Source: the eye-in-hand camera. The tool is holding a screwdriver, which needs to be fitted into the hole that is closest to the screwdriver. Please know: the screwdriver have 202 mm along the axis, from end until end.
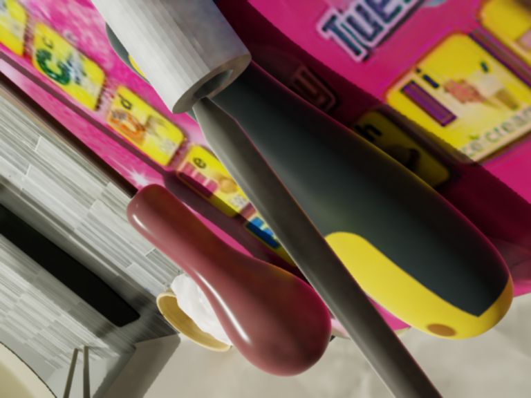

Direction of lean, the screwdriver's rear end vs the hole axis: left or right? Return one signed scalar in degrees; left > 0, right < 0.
-1
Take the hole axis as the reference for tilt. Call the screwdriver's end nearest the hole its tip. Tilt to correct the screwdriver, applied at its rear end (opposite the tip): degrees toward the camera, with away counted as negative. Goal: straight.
-3°
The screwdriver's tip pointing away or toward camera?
away
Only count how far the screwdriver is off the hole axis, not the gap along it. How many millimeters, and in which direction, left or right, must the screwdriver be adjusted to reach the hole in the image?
3 mm, right
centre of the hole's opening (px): (212,85)
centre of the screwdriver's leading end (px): (199,102)
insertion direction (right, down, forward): [-0.58, -0.81, 0.02]
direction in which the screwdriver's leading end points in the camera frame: [-0.59, -0.80, 0.07]
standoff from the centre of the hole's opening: 1 mm
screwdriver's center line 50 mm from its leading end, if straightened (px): (371,341)
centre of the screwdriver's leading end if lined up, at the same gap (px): (215,90)
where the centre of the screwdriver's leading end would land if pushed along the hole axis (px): (196,97)
